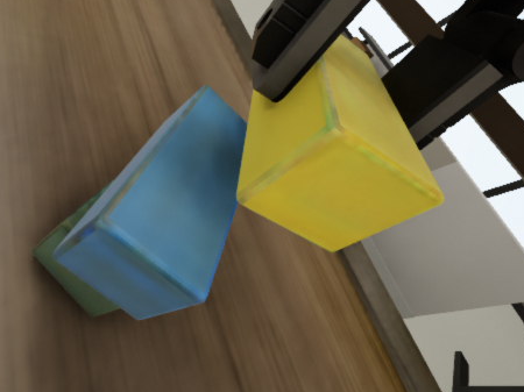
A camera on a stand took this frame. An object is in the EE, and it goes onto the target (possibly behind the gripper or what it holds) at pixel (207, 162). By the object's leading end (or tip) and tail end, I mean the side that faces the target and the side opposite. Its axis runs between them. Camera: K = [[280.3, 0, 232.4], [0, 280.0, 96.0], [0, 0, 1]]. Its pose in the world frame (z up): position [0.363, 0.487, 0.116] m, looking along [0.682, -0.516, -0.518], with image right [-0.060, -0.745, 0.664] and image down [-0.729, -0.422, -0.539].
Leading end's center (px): [285, 137]
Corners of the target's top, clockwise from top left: [206, 81], [261, 135], [210, 306], [98, 219]
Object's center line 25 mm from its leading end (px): [346, 86]
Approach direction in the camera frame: [-0.66, 0.54, 0.52]
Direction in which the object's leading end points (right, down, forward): [-0.55, 0.63, 0.54]

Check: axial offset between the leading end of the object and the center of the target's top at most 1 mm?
No
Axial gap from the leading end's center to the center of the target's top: 15.1 mm
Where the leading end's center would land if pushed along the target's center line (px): [251, 158]
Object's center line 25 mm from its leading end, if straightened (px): [355, 94]

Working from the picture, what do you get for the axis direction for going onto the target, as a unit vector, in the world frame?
[0.00, 0.00, -1.00]

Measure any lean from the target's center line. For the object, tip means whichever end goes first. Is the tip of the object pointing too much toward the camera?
No

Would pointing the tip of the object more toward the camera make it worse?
No

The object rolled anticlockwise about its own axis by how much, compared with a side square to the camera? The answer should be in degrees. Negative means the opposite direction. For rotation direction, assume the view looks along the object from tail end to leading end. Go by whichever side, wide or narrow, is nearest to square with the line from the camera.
31

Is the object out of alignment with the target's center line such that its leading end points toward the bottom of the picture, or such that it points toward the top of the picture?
Down

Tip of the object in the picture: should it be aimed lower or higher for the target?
higher

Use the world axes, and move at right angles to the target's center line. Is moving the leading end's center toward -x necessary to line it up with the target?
Yes

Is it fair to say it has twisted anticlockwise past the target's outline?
Yes

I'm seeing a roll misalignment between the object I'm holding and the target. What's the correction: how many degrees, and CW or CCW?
9° CW

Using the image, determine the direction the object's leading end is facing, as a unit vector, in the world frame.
[-0.06, -0.14, -0.99]

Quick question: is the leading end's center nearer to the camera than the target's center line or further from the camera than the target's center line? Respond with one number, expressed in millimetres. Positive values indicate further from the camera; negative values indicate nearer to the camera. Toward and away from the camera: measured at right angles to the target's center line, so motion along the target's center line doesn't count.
19.9
